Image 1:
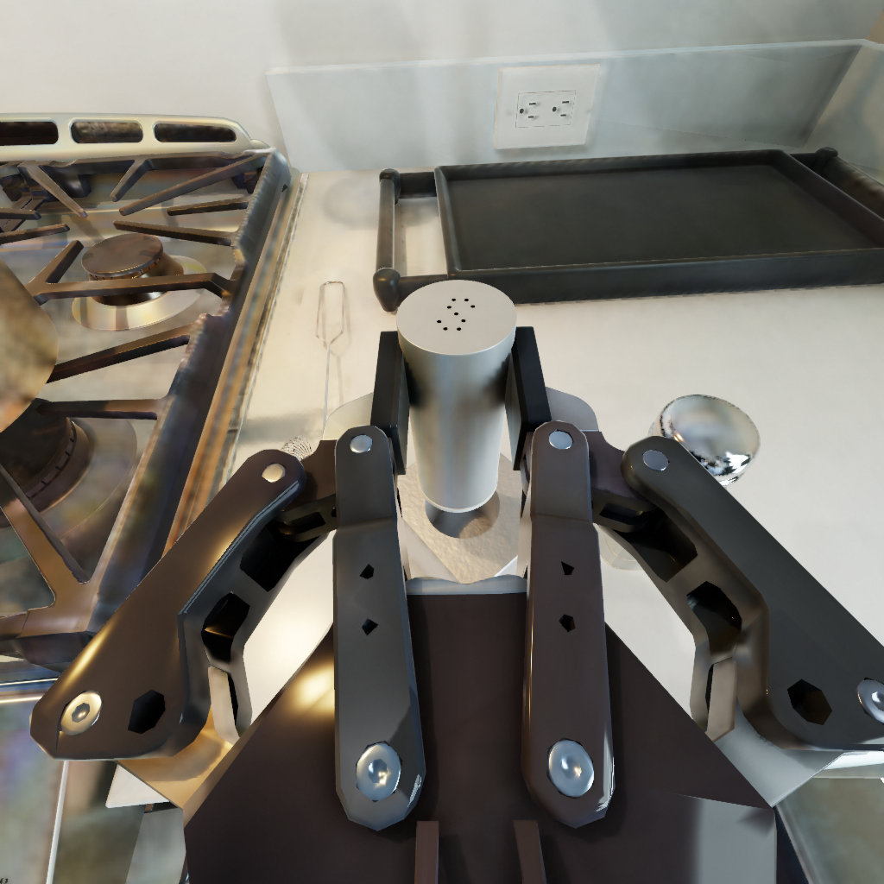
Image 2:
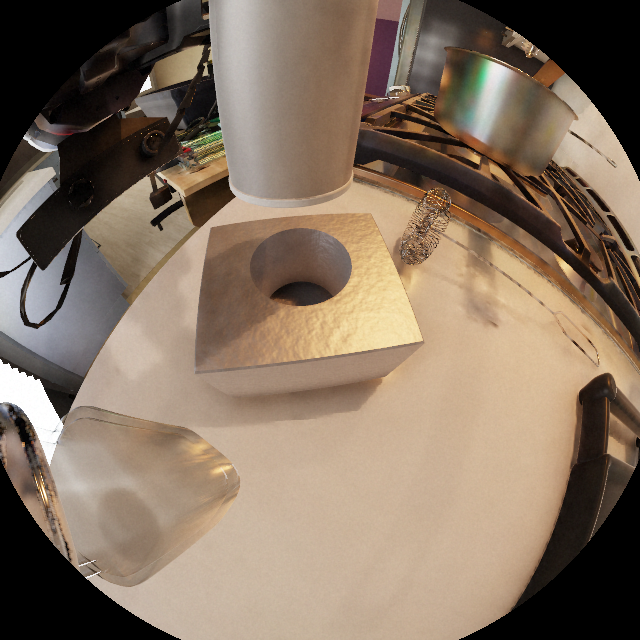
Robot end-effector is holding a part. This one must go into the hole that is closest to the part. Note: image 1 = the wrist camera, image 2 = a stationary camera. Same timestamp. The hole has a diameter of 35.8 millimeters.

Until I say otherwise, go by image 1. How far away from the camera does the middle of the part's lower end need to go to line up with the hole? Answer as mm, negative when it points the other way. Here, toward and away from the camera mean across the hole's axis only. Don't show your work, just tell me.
5
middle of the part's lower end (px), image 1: (457,477)
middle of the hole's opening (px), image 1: (462,503)
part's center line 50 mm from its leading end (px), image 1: (457,392)
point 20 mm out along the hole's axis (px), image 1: (463,481)
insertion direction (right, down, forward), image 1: [0.02, 0.61, 0.79]
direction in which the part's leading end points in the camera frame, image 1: [0.03, 0.60, 0.80]
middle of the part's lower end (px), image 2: (290,175)
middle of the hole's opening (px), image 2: (300,261)
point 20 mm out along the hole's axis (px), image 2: (300,215)
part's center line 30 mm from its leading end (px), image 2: (290,65)
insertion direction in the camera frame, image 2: [-0.06, 0.46, 0.89]
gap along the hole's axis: 31 mm
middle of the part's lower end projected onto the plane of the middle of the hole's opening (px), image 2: (293,251)
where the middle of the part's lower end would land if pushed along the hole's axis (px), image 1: (457,513)

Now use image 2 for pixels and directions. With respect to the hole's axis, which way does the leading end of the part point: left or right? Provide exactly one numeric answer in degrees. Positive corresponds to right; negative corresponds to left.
0

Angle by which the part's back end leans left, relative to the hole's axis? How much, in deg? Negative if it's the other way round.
0

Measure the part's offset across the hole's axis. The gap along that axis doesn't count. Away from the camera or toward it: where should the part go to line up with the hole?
Toward it

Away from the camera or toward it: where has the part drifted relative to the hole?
Away from it
